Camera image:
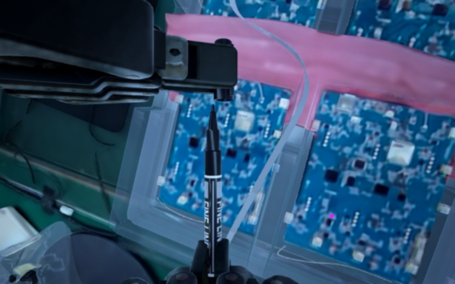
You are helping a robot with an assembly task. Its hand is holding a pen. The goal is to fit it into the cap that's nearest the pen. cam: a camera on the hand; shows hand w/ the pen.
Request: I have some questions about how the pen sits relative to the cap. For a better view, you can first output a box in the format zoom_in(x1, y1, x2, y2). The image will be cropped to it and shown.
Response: zoom_in(180, 80, 280, 180)
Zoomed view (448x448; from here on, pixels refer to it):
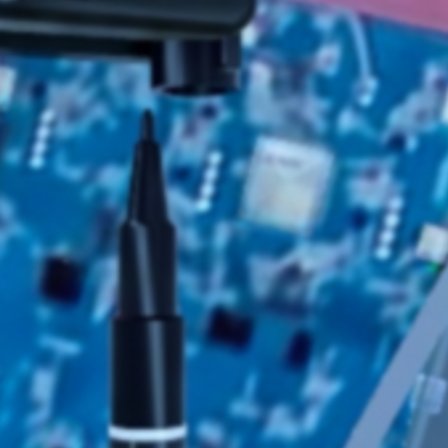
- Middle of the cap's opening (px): (194, 89)
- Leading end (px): (147, 108)
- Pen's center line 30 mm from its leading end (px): (147, 345)
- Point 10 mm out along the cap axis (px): (193, 171)
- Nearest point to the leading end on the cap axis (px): (194, 104)
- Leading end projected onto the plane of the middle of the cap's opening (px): (147, 95)
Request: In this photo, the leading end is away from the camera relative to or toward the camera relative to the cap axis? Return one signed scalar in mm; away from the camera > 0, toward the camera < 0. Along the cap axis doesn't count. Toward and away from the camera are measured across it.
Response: 5
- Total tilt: 2 degrees
